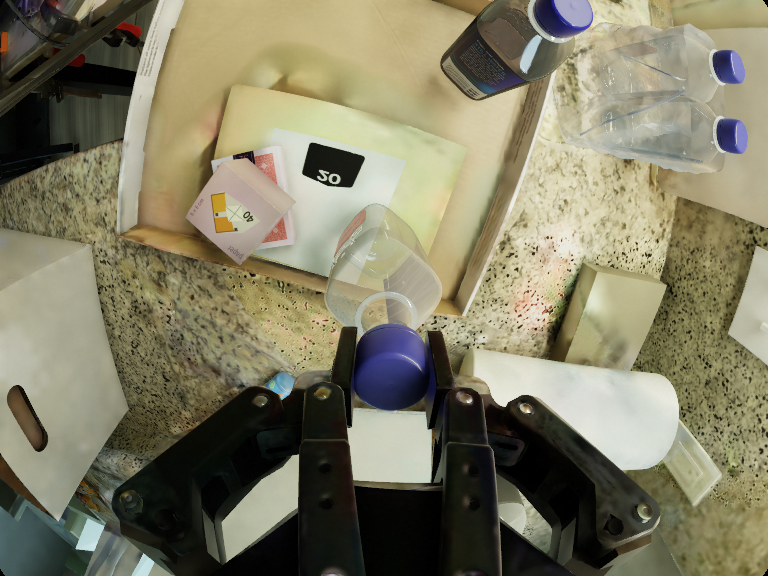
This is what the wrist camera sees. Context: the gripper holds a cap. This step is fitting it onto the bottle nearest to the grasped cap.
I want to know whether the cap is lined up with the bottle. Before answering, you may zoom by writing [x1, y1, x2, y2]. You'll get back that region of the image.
[300, 260, 470, 430]
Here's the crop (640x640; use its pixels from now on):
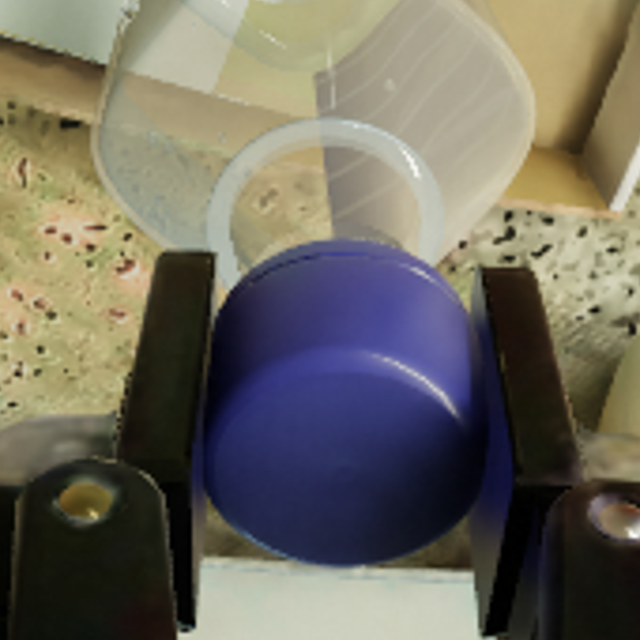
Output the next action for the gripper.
Swing the cap's back end 4° right, pivoting on its leading end. Shift the cap 5.3 mm away from the camera. Then guide it straight on.
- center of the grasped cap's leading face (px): [342, 346]
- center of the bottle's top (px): [333, 301]
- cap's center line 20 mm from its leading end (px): [343, 462]
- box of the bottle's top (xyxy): [243, 222, 425, 373]
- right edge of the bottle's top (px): [425, 290]
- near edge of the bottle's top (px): [324, 221]
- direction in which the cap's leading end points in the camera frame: [0.01, -0.41, 0.91]
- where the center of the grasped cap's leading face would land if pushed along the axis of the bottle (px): [332, 265]
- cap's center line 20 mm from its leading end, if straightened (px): [356, 463]
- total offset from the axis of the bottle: 5.3 mm
